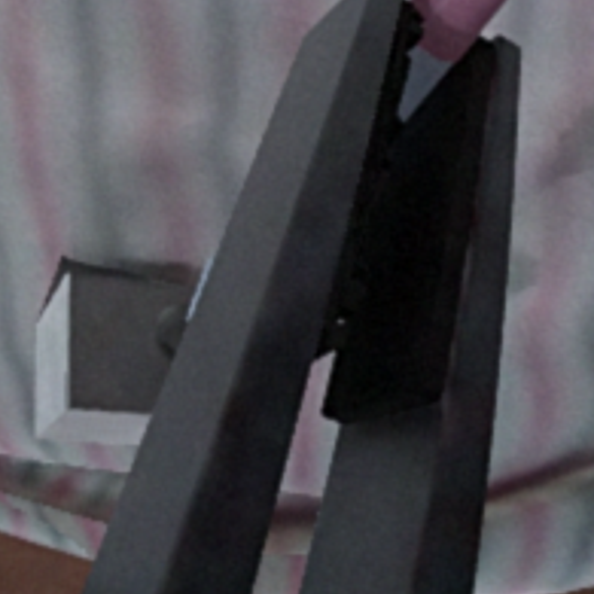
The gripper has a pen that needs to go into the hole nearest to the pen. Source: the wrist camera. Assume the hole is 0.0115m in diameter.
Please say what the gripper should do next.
Swing the pen's tail end 9° left and 20° down in the image, pivoting on its leading end. Shift the pen 2.6 mm right and 1.7 mm up in the image. Then slide it straight in.

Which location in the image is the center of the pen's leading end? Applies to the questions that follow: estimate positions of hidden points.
(195, 321)

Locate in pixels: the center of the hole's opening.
(186, 335)

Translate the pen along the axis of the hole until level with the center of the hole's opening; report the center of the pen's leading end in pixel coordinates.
(171, 341)
